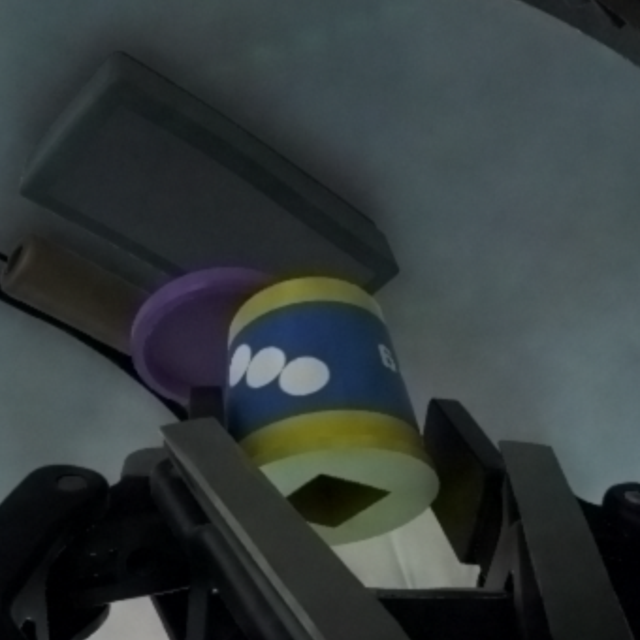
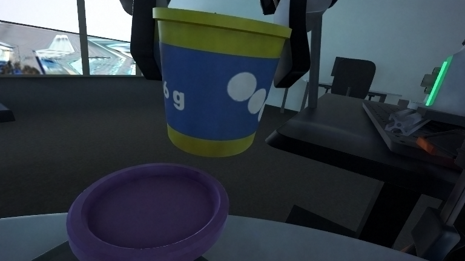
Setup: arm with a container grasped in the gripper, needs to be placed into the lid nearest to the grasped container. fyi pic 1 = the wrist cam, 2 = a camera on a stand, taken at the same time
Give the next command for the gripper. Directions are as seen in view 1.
Tilt the container's tail end 3° right and 6° toward the camera, pivoting on its leading end. Shift the container 22.4 mm left and 19.9 mm away from the camera. Then guide it straight in.
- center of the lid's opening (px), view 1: (222, 350)
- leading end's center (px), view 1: (305, 327)
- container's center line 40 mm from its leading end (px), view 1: (324, 472)
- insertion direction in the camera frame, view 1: [-0.03, -0.77, 0.64]
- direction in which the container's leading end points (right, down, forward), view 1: [0.00, -0.83, 0.56]
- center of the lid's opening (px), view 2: (158, 195)
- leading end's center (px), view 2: (211, 135)
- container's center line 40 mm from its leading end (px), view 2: (221, 41)
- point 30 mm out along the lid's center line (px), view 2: (161, 114)
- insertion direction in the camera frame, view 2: [-0.14, 0.94, 0.31]
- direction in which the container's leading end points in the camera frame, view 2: [-0.13, 0.90, 0.41]
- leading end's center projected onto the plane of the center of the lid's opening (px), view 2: (208, 166)
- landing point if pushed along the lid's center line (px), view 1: (296, 285)
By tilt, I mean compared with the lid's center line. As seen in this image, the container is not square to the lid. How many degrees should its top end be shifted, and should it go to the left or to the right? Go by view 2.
2 degrees, to the right
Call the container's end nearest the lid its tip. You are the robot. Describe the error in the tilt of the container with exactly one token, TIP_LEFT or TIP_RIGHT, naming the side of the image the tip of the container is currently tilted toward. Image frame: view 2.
TIP_RIGHT
